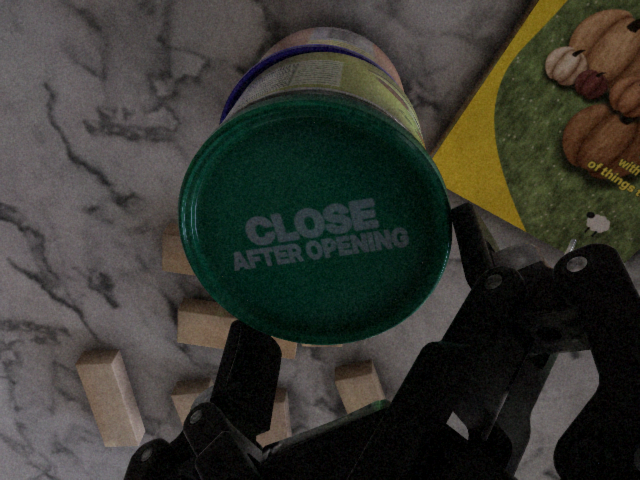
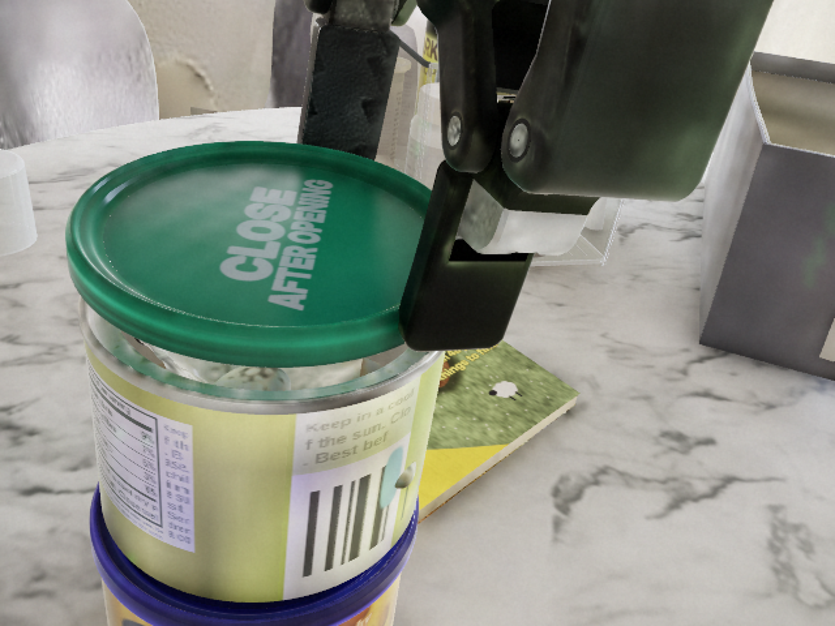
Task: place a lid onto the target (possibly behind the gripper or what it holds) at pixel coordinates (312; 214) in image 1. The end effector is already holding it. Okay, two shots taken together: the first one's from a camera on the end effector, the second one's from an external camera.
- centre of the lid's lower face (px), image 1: [314, 227]
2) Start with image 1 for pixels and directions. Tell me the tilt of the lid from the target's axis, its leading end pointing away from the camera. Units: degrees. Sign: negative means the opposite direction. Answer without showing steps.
-2
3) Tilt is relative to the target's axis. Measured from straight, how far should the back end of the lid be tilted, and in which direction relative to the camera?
2°, toward the camera
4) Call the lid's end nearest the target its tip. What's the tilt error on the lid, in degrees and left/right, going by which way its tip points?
3° right
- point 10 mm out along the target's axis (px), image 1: [310, 227]
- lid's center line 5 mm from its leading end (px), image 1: [312, 234]
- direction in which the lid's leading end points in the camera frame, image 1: [0.12, -0.49, 0.86]
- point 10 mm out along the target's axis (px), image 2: [275, 252]
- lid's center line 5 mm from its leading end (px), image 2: [277, 228]
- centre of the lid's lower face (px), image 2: [276, 247]
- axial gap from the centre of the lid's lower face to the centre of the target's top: 10.5 mm
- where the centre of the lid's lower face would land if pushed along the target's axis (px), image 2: [275, 287]
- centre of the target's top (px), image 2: [275, 290]
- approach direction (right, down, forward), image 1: [0.06, -0.46, 0.88]
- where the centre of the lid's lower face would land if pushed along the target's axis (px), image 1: [316, 213]
